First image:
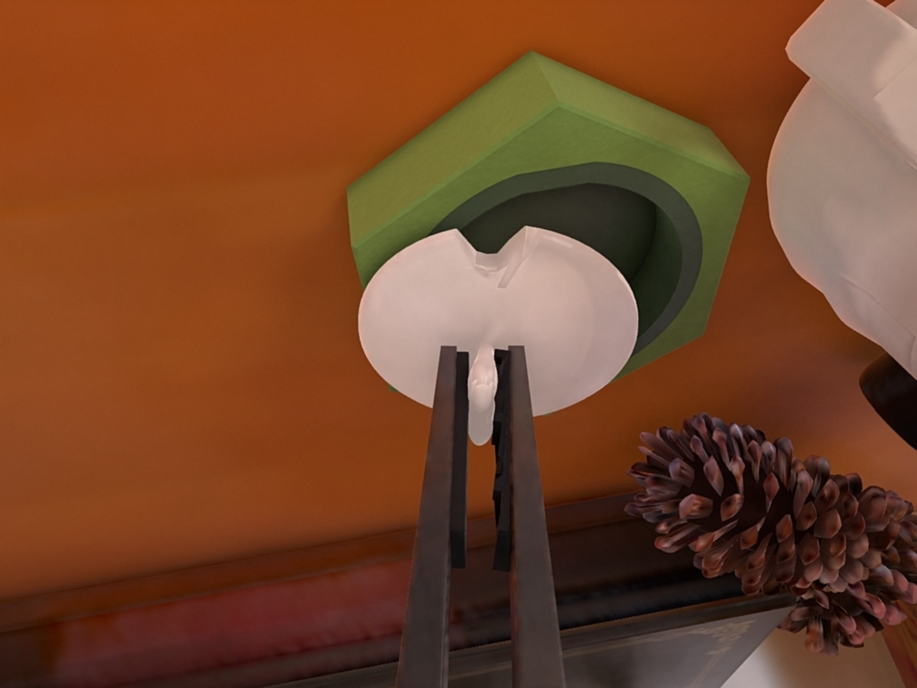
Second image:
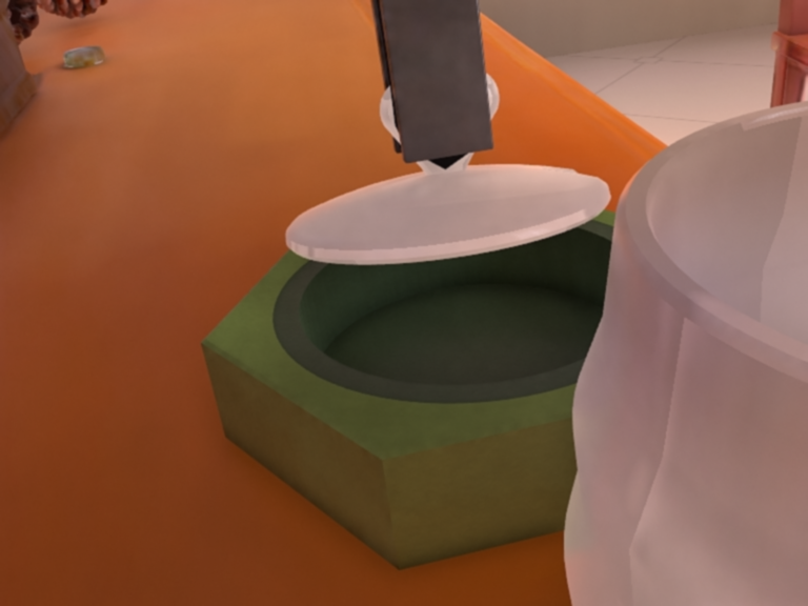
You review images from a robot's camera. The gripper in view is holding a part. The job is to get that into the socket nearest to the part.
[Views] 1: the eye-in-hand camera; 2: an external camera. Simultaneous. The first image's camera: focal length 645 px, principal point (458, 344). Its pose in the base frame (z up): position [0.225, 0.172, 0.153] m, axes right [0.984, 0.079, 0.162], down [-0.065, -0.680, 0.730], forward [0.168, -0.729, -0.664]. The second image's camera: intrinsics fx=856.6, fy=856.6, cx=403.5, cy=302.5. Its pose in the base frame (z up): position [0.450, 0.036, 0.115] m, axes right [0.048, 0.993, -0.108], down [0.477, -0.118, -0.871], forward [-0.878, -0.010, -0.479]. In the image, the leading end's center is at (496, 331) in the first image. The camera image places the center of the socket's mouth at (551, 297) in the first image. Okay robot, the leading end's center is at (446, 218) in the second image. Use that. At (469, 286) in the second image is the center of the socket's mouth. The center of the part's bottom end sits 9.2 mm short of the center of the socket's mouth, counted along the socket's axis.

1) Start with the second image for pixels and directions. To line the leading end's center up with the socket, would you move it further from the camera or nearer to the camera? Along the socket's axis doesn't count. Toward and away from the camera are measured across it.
Nearer
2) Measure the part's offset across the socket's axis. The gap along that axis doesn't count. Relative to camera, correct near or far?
Near
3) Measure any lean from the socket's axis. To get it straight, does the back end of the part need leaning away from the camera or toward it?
Toward the camera
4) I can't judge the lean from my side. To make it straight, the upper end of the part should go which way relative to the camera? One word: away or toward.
toward
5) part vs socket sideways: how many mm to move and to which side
3.9 mm, right
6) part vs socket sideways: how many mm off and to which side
3.9 mm, left
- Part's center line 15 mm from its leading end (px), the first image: (496, 373)
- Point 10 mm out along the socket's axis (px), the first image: (560, 322)
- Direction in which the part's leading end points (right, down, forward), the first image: [0.04, -0.75, 0.66]
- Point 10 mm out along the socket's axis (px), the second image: (466, 245)
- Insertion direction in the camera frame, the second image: [0.11, 0.87, 0.48]
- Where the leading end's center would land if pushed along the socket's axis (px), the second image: (449, 254)
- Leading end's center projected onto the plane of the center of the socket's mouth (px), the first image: (489, 308)
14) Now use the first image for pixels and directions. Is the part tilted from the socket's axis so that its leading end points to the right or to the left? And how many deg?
Right, 11°
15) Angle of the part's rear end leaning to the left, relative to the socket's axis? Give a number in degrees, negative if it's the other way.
11
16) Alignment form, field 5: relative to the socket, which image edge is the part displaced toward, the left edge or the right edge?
Left edge
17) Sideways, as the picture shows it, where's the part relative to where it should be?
Too far left
